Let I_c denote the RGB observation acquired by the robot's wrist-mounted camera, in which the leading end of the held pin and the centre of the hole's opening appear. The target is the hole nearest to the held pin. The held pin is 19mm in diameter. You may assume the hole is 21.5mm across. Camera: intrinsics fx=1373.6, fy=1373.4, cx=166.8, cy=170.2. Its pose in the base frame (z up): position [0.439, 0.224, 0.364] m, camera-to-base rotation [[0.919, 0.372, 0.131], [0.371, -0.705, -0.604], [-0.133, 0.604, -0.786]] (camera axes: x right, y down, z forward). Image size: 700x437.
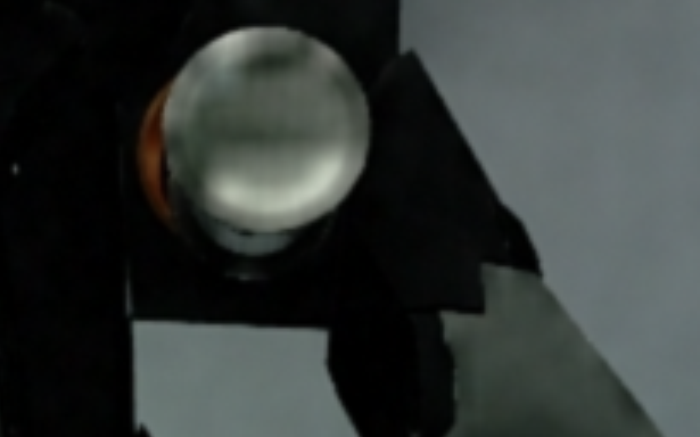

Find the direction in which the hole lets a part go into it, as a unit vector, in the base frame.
[0.22, -0.64, -0.74]
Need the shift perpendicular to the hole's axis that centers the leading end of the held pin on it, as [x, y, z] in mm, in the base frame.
[-3.2, 2.4, -3.1]
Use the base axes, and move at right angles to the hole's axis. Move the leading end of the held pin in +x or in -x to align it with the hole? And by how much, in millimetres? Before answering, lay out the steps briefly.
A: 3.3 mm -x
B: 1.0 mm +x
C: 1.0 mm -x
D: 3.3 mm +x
Move right ≈ -1.7 mm, along [0.91, 0.41, -0.08]
Move down in the image ≈ -4.8 mm, along [0.36, -0.65, 0.67]
x: -1.7 × 0.91 + -4.8 × 0.36 = -3.3 mm
Answer: A
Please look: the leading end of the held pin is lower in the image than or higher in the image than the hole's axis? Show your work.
Leading end at (253, 194), hole at (238, 154)
Gap along the axis ≈ 3.8 mm
Pushed straight in, it lands at (253, 196)
Its miss has a component of 42.2 px down in the image
Scale that way ≈ 8.72 px/mm
Offset = 42.2 / 8.72 = 4.8 mm
Answer: Lower
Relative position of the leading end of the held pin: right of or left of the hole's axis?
Right
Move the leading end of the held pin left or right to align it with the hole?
Left
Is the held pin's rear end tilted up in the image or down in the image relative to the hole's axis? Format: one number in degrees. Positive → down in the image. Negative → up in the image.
0
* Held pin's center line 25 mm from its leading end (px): (256, 175)
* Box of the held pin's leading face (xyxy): [168, 109, 339, 279]
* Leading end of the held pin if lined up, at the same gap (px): (238, 150)
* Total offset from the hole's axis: 5.1 mm
